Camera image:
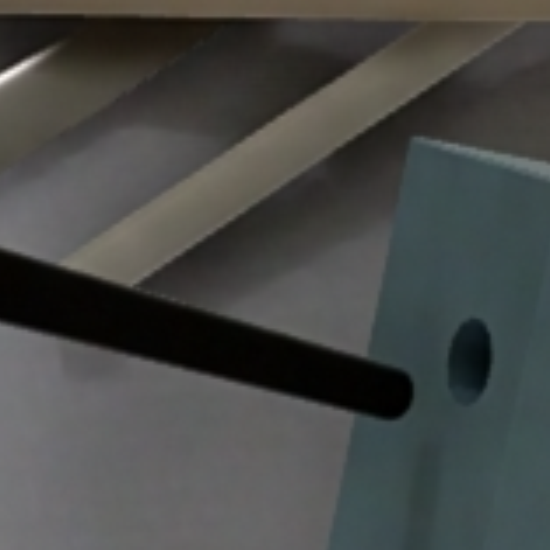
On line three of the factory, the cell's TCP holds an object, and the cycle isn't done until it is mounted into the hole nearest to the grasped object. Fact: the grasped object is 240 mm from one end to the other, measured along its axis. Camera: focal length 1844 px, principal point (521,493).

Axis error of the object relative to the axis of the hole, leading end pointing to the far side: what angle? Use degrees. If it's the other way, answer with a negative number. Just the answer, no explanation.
+9
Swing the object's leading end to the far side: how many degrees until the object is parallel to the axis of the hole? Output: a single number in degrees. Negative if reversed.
-9
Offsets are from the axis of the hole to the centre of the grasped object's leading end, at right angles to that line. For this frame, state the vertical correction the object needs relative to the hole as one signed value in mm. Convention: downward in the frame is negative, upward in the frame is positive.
+3.5 mm
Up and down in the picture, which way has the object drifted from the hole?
Down
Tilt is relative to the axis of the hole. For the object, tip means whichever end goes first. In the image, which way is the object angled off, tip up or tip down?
Tip down
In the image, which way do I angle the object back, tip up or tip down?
Tip up
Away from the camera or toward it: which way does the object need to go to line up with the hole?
toward
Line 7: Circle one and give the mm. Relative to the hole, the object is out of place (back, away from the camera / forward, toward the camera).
Back, away from the camera, 5.0 mm
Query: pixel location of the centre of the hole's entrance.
(469,361)
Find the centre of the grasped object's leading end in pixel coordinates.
(402,396)
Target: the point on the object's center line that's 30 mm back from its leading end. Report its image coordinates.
(80,307)
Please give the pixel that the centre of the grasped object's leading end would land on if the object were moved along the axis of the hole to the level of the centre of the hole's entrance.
(434,400)
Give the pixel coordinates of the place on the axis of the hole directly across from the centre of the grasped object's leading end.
(436,357)
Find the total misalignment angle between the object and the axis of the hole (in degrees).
12°
